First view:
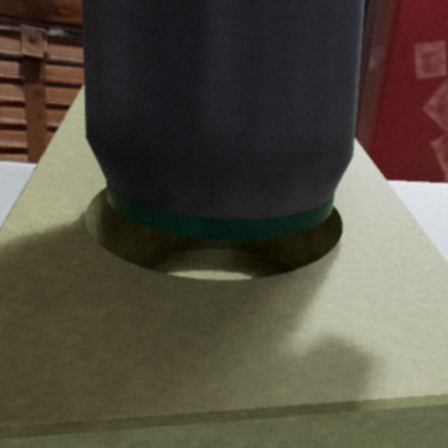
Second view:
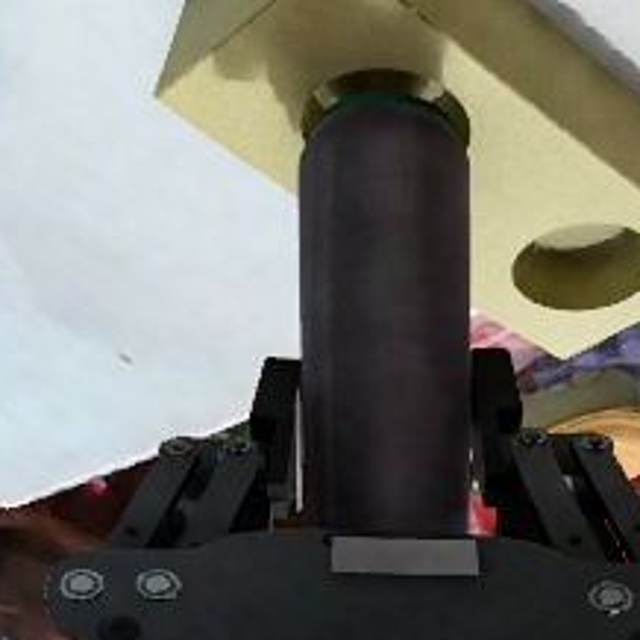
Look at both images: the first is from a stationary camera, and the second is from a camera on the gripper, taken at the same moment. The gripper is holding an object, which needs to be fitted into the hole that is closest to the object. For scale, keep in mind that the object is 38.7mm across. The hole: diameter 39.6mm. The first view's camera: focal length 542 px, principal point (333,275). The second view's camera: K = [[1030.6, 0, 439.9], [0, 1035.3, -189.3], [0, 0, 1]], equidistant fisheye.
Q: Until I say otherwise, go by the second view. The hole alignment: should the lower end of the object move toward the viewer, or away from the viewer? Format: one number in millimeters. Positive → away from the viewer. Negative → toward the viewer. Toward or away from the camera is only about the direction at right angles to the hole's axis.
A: -1

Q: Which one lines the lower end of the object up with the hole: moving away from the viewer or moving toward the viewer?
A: Toward

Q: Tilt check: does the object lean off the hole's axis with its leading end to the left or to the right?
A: Left

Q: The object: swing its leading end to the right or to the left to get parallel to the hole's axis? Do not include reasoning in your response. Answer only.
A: Right

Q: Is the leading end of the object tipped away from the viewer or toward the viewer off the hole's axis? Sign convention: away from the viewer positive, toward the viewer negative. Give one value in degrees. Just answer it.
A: -3

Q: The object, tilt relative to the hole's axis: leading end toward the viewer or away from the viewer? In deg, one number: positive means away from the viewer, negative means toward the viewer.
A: -3
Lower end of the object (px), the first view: (224,194)
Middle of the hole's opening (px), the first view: (220,211)
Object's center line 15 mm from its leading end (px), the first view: (227,96)
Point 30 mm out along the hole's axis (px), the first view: (225,6)
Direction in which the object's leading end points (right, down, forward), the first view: [-0.12, 0.88, 0.46]
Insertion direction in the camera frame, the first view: [-0.13, 0.84, 0.53]
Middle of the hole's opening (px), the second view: (385,131)
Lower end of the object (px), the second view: (384,142)
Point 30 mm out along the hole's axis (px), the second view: (378,230)
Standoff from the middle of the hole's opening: 3 mm
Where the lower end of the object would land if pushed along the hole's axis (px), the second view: (384,133)
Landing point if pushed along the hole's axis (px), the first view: (224,210)

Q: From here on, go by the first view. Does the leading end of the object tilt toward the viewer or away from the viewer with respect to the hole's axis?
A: Toward

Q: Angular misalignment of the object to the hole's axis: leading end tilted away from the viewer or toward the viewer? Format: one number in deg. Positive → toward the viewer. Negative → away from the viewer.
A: 4
